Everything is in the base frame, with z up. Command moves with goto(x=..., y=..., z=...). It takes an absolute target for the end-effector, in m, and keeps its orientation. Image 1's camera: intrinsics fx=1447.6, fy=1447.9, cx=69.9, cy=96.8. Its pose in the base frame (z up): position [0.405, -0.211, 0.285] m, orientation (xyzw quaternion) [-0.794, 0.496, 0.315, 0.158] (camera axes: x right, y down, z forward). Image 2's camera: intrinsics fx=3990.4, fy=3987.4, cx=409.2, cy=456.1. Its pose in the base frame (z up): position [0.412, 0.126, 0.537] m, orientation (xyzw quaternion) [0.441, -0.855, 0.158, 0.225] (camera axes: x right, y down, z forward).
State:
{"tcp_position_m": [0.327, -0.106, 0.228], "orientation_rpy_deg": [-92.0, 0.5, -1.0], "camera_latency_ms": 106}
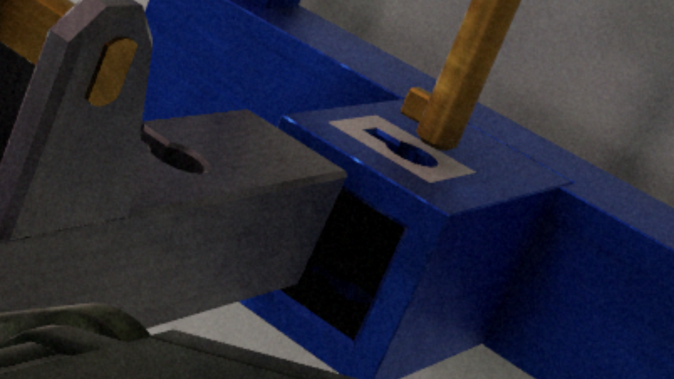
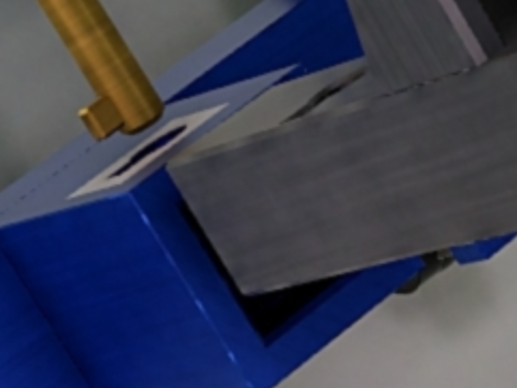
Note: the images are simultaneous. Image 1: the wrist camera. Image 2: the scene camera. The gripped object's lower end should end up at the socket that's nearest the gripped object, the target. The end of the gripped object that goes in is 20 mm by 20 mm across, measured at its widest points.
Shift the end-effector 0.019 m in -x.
goto(x=0.308, y=-0.106, z=0.228)
